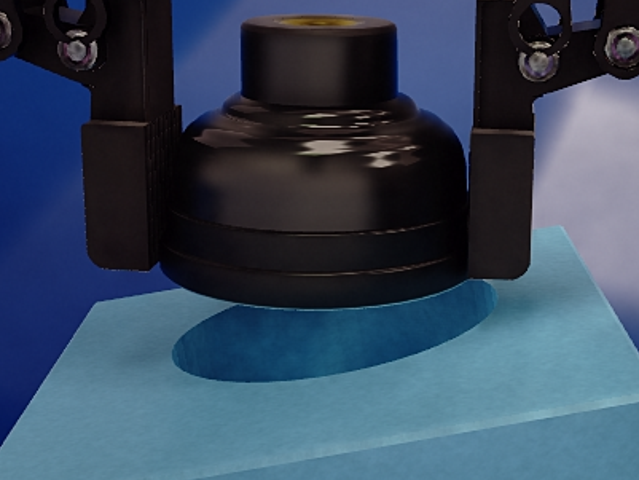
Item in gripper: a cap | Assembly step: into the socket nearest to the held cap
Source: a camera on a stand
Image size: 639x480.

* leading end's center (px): (322, 264)
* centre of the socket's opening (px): (335, 320)
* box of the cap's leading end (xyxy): [160, 225, 480, 312]
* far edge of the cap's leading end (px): (316, 225)
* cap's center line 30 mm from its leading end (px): (319, 31)
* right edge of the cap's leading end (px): (479, 260)
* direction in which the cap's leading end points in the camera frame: [-0.03, 0.95, 0.30]
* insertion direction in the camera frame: [0.15, 0.94, 0.30]
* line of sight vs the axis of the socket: 73.4°
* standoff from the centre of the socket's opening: 7.8 mm
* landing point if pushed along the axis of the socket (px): (333, 320)

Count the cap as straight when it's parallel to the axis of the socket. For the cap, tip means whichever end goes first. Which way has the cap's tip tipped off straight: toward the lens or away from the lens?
Away from the lens, by 1.7°.

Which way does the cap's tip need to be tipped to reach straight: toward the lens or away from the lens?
Toward the lens, by 1.7°.

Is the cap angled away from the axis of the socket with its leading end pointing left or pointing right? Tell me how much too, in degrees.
left, 9.7°

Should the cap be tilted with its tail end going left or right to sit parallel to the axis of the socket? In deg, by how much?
left, 9.7°
